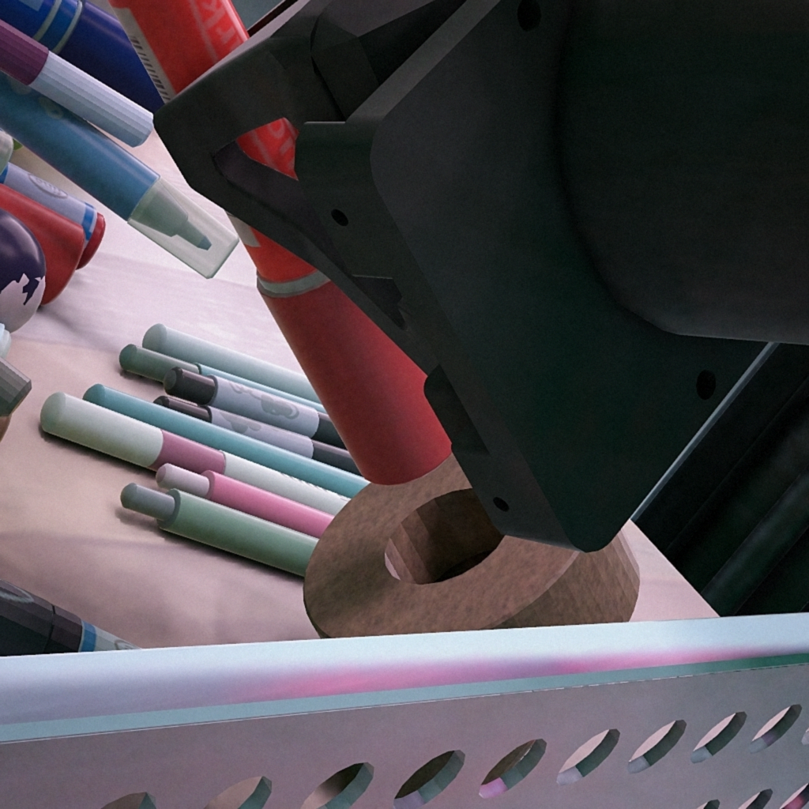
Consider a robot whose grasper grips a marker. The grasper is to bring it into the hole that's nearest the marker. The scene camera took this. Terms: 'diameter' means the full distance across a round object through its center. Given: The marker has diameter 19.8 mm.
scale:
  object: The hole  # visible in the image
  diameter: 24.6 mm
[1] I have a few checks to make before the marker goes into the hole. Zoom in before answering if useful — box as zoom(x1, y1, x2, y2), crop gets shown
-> zoom(260, 280, 670, 690)
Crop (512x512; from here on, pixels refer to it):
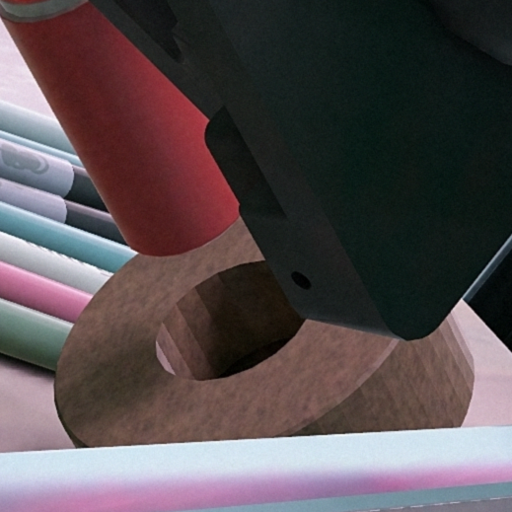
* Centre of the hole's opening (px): (233, 319)
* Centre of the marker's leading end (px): (190, 213)
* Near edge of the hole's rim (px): (258, 364)
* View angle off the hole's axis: 54°
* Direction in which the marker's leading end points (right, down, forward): [0.40, 0.74, 0.54]
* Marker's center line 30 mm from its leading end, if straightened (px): (102, 52)
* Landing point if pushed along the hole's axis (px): (237, 300)
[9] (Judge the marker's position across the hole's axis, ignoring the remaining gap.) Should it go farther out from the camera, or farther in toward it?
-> Farther in toward the camera, 3.6 mm.
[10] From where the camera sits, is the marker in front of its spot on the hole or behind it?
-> behind
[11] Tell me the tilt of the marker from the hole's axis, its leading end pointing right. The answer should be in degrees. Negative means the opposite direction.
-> 0
